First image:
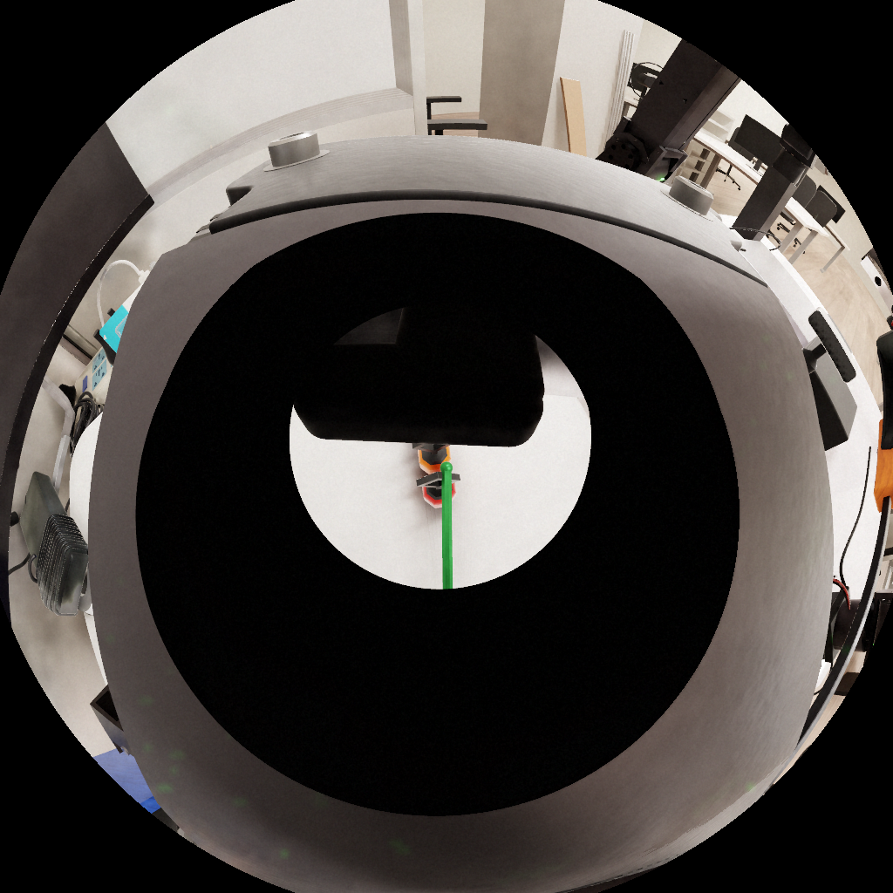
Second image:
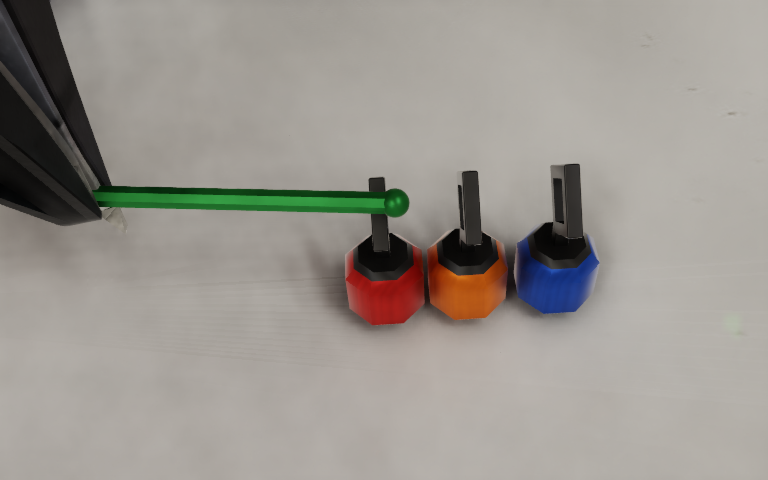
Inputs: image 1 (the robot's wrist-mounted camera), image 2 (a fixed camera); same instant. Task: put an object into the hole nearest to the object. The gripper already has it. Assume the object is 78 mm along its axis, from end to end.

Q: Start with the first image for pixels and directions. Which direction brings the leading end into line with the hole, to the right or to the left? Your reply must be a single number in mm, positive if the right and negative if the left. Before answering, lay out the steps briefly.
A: Leading end at [446, 461], hole at [433, 446]
Gap along the axis ≈ 10.0 mm
Pushed straight in, it lands at [443, 439]
Its miss has a component of 10.4 px to the right
Scale that way ≈ 2.29 px/mm
Offset = 10.4 / 2.29 = 4.5 mm
Answer: -4.5
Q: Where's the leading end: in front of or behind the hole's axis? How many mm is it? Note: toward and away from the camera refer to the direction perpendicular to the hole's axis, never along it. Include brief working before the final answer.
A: The first image: leading end at [446, 461], hole at [433, 446]
The second image: leading end at [409, 203], hole at [461, 207]
Let g be the gap along the axis, d the offset away from the first image's camera, and s the offset to the right in the first image
s ≈ 4.5 mm
In the first image it looks 7.2 mm out along the axis: 0.94 g + 0.33 d - 0.01 s = 7.2
In the second image it looks -1.3 mm across the axis (down is positive): 0.69 d + 0.72 s = -1.3
Solving: g = 10.0 mm, d = -6.6 mm
Answer: In front, 6.6 mm
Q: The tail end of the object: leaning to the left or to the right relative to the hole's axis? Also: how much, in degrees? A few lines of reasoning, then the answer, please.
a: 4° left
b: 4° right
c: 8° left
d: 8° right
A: Leading end at [446, 461]
50 mm back along its center line: [447, 583]
If it were straight, that would be at [464, 582]
The difference has a component of 17.0 px to the left
At about 2.56 px/mm, that's 17.0 / 2.56 = 6.6 mm
Its tail end leans asin(6.6 / 50) = 8° that way, so its leading end points to the right
Answer: c
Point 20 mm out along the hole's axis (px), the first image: [439, 489]
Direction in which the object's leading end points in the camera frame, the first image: [-0.01, -0.95, 0.32]
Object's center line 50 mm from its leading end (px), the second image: [145, 197]
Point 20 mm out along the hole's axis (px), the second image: [357, 214]
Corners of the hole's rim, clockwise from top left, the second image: [458, 184], [461, 185], [464, 230], [460, 227]
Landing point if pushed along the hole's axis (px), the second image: [464, 199]
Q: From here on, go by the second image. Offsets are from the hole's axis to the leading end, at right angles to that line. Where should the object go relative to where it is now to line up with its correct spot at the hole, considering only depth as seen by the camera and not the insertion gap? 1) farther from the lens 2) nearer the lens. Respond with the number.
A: 1
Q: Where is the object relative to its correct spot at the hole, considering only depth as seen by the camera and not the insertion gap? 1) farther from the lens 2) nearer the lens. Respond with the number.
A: 2
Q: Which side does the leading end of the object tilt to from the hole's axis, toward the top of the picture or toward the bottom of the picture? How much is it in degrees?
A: Down, 5°
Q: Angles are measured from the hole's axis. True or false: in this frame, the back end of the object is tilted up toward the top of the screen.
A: True
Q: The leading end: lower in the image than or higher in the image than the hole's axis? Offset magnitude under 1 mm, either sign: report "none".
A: Higher
